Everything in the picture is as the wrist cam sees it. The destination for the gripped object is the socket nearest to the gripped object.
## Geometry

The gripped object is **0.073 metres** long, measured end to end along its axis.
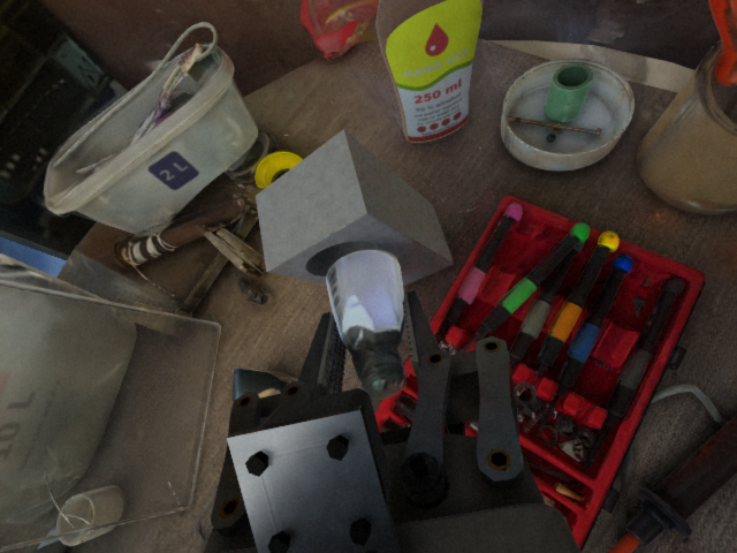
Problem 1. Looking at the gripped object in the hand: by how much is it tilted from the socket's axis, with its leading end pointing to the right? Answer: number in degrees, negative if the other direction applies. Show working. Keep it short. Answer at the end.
Leading end at (361, 267)
50 mm back along its center line: (378, 351)
If it were straight, that would be at (383, 353)
The difference has a component of 4.6 px to the left
At about 1.93 px/mm, that's 4.6 / 1.93 = 2.4 mm
Its tail end leans asin(2.4 / 50) = 3° that way, so its leading end points to the right
Answer: 3
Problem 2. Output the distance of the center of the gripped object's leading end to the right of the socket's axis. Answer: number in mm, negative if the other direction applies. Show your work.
Leading end at (361, 267), socket at (342, 260)
Gap along the axis ≈ 7.7 mm
Pushed straight in, it lands at (358, 256)
Its miss has a component of 16.5 px to the right
Scale that way ≈ 1.71 px/mm
Offset = 16.5 / 1.71 = 9.6 mm
Answer: 9.6
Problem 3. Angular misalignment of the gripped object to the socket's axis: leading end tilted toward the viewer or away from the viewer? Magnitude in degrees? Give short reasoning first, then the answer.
If it were straight, the gripped object would be seen about 67° from end-on
It's seen about 60° from end-on
Its tail end leans 67 - 60 = 7° toward the viewer, so its leading end points away from the viewer
Answer: away, 7 degrees
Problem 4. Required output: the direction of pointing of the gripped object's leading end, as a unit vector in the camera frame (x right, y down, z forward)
[-0.18, -0.86, 0.48]
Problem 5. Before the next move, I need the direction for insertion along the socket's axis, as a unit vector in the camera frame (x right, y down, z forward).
[-0.23, -0.90, 0.36]
